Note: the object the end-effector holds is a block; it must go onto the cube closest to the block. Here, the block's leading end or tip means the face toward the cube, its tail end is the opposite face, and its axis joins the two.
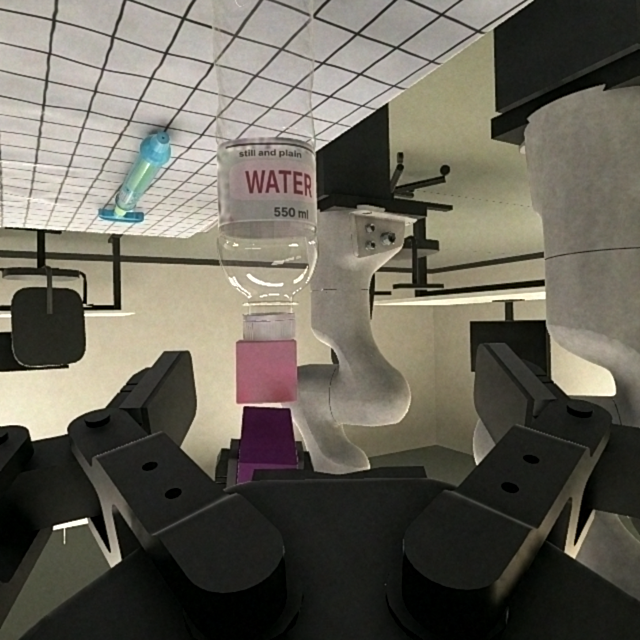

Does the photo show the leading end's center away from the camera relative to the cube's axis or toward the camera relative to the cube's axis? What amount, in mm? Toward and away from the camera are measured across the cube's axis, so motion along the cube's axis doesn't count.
Can't tell exactly from this view: probably between 7 mm toward and 9 mm away. A closer look or another angle would help.
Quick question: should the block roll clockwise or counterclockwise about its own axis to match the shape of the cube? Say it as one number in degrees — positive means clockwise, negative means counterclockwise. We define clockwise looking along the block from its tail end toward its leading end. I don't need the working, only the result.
-1
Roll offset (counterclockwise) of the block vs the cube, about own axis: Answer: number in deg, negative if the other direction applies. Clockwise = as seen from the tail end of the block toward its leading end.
-1
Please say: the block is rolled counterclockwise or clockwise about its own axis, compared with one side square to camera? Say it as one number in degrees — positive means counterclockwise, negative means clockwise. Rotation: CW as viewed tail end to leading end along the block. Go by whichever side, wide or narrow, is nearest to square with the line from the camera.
-4
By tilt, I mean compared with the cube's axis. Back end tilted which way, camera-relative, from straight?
Away from the camera.
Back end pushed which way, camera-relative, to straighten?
Toward the camera.
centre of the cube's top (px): (266, 398)
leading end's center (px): (267, 431)
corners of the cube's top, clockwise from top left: (238, 395), (293, 393), (297, 402), (235, 405)
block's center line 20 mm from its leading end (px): (264, 461)
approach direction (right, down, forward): [-0.02, -1.00, 0.01]
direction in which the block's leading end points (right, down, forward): [0.11, -0.95, -0.30]
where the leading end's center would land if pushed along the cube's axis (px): (267, 399)
